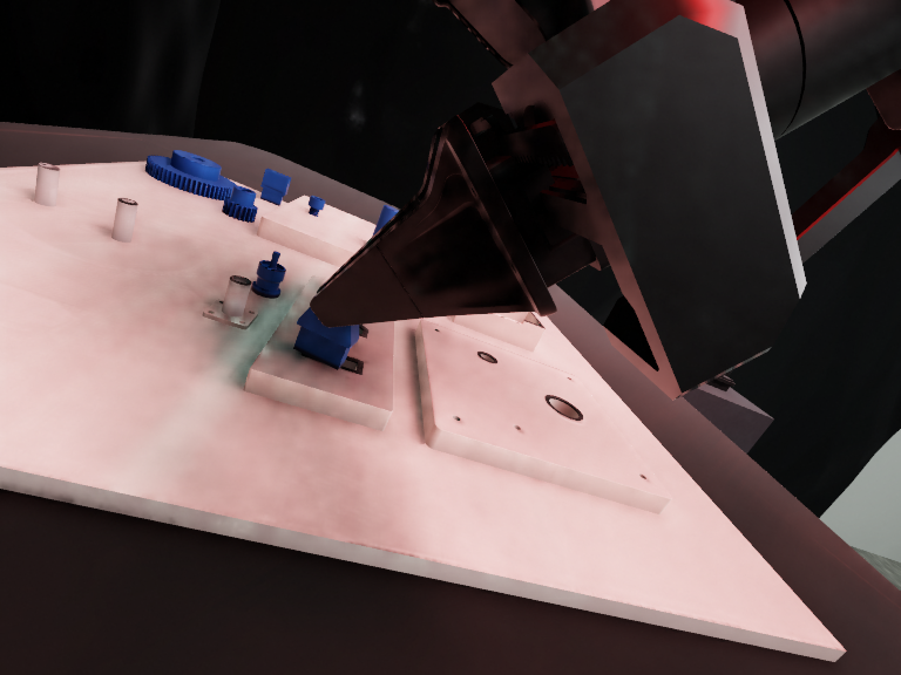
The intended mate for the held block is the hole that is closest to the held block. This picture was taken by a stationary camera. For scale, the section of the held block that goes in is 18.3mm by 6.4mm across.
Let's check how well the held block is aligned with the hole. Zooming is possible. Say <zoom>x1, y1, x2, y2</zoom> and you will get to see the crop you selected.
<zoom>220, 270, 390, 440</zoom>
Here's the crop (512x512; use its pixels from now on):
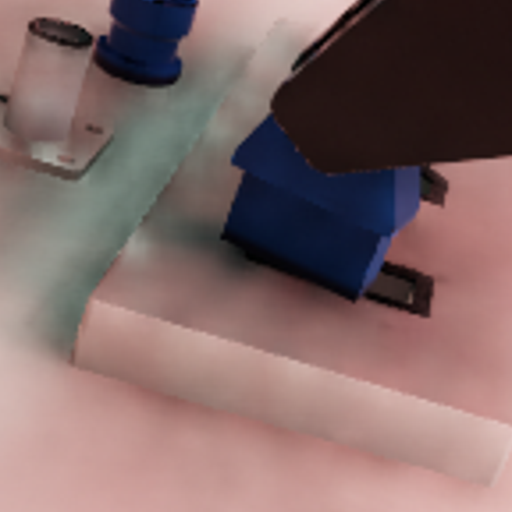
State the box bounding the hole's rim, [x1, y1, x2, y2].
[260, 231, 417, 305]
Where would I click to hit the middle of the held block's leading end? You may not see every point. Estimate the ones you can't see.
[298, 262]
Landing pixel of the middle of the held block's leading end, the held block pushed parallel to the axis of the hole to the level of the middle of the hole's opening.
[295, 269]
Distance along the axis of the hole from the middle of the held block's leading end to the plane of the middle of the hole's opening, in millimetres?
1 mm
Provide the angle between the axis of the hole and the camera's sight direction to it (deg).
63°
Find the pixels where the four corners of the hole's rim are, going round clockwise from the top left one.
[271, 231], [417, 279], [412, 305], [260, 256]
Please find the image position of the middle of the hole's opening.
[341, 268]
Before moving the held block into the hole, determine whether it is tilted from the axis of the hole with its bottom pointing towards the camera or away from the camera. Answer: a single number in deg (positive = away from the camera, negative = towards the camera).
0
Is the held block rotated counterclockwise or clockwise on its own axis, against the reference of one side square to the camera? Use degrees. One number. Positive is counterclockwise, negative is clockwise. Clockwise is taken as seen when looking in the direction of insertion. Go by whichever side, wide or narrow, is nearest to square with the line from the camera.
-15
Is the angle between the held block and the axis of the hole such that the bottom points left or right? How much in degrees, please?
Left, 1°
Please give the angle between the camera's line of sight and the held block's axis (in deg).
63°
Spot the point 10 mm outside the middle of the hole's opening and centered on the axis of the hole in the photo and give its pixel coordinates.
[366, 201]
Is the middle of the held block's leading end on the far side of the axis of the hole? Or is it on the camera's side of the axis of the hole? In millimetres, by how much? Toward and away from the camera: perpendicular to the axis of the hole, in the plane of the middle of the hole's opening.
Camera's side, 4 mm
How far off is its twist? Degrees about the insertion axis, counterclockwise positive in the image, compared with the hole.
-15
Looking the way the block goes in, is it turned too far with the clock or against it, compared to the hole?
With it
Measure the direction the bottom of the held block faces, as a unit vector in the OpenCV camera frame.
[-0.41, 0.86, 0.31]
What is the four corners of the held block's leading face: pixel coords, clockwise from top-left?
[219, 238], [243, 223], [373, 285], [354, 303]
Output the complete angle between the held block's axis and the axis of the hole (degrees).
1°
